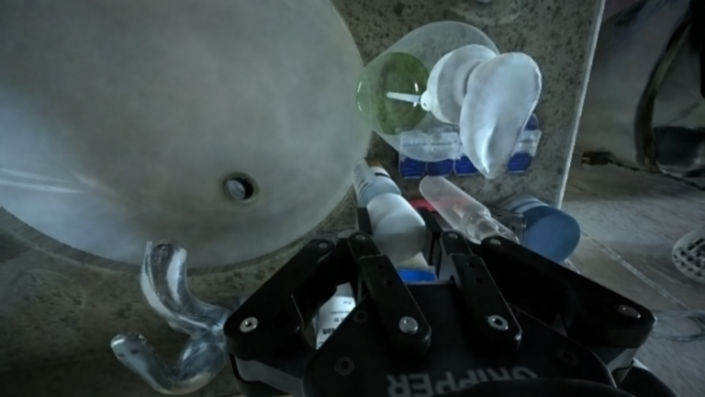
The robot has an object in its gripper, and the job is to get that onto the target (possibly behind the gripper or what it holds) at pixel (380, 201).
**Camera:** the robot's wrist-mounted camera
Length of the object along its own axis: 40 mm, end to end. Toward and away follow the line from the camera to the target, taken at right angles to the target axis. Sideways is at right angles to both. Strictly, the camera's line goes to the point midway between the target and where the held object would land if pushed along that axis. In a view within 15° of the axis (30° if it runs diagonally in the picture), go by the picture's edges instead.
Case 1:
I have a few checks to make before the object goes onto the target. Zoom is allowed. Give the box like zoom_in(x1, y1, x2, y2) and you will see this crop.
zoom_in(310, 160, 430, 280)
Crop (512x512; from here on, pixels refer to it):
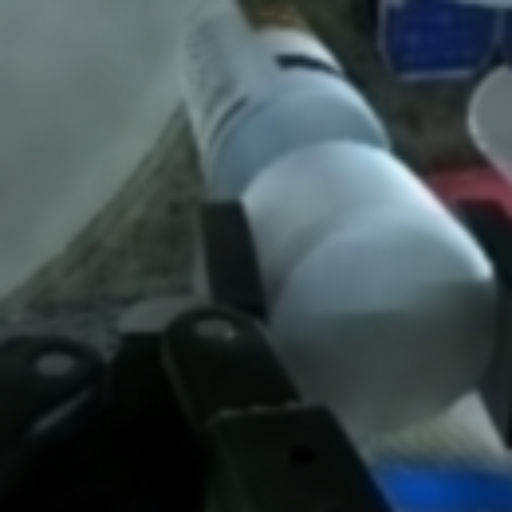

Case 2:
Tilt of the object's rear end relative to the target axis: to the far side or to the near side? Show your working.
If it were straight, the object would be seen about 29° from end-on
It's seen about 19° from end-on
Its rear end leans 29 - 19 = 10° to the near side, so its leading end points to the far side
Final answer: Near side

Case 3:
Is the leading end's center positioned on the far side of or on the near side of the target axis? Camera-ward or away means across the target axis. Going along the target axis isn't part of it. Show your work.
Leading end at (331, 239), target at (301, 177)
Gap along the axis ≈ 21.3 mm
Pushed straight on, it lands at (307, 188)
Its miss has a component of 13.3 px to the far side
Scale that way ≈ 4.8 px/mm
Offset = 13.3 / 4.8 = 2.8 mm
Final answer: Far side

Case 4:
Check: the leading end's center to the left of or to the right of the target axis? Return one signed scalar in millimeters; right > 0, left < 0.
0.3

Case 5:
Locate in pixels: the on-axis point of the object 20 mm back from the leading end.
(352, 278)

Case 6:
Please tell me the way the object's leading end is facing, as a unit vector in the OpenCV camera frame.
[-0.02, -0.23, 0.97]
